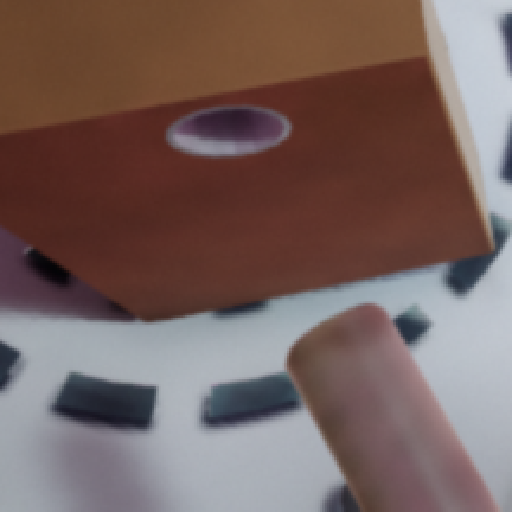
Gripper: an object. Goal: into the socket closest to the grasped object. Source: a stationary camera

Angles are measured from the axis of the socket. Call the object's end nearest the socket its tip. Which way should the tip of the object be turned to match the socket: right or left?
Right
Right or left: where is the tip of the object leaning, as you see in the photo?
left
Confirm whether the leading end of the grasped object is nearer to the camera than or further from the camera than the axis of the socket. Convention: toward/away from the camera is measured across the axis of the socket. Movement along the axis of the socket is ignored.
Nearer
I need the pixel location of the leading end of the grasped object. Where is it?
(332, 330)
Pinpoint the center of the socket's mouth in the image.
(229, 132)
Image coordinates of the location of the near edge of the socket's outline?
(226, 109)
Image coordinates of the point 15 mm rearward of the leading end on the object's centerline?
(404, 460)
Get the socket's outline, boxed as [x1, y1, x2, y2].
[174, 109, 283, 154]
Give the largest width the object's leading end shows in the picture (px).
116 px
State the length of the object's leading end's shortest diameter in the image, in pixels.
28 px
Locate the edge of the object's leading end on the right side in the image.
(382, 304)
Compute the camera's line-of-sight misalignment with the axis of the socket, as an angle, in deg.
64°
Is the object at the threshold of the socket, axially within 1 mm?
No
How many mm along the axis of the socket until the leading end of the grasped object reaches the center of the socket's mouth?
26.4 mm
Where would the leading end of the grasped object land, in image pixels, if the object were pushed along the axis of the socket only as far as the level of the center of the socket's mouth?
(307, 99)
